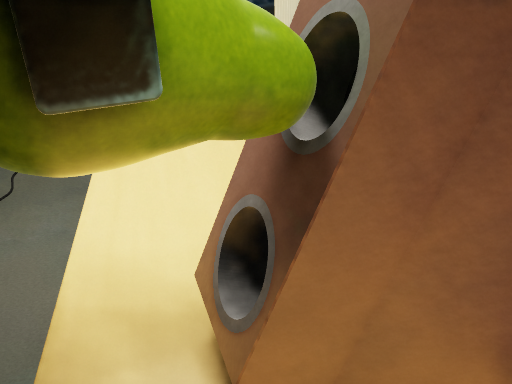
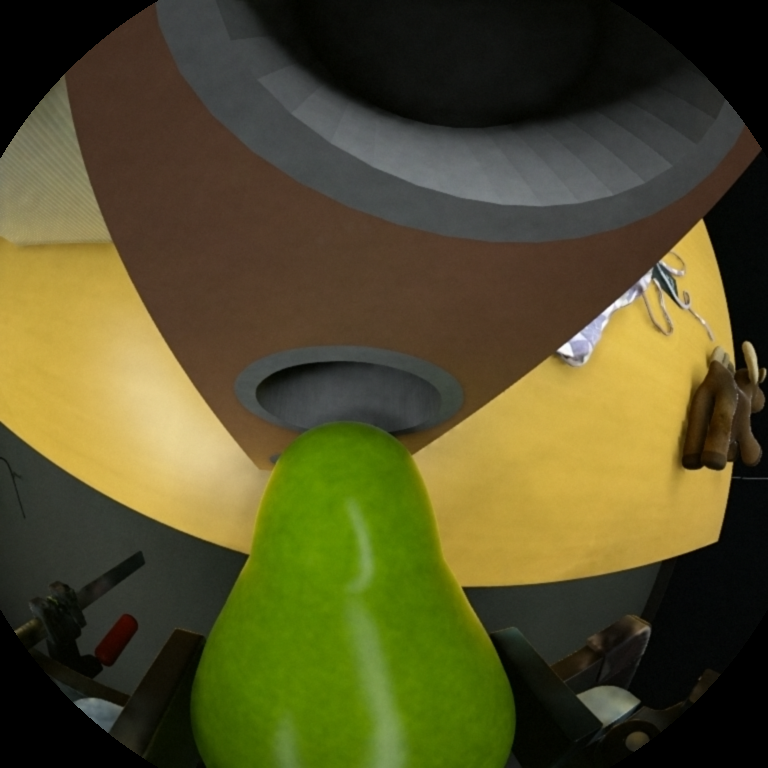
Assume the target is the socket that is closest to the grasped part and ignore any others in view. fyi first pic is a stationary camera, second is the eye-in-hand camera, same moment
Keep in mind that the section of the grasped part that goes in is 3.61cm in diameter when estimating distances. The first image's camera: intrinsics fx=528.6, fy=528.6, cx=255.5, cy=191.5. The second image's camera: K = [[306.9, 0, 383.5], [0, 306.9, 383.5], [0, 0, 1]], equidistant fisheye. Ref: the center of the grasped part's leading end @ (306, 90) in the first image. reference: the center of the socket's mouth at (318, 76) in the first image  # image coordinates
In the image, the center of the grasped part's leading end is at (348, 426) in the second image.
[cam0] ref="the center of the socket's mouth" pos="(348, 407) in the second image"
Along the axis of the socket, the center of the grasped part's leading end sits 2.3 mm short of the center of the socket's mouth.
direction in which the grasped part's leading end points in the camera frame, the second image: [-0.01, -0.92, 0.38]
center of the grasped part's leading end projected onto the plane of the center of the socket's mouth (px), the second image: (348, 415)
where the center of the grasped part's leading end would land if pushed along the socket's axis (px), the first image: (313, 92)
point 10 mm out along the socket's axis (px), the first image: (288, 66)
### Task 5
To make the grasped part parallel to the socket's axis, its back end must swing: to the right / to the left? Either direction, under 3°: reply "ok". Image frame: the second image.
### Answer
ok
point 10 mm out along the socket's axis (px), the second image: (346, 457)
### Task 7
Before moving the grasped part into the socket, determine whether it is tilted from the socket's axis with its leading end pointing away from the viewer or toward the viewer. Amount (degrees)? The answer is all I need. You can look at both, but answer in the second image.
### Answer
toward, 3°
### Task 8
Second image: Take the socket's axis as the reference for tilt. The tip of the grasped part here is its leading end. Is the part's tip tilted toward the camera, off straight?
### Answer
Yes.
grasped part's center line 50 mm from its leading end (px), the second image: (349, 656)
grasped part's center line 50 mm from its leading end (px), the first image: (131, 48)
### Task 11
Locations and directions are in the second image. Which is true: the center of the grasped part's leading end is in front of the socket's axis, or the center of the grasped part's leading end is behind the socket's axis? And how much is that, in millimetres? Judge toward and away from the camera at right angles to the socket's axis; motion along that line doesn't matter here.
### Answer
behind, 4.7 mm
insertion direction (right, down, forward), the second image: [0.00, -0.90, 0.44]
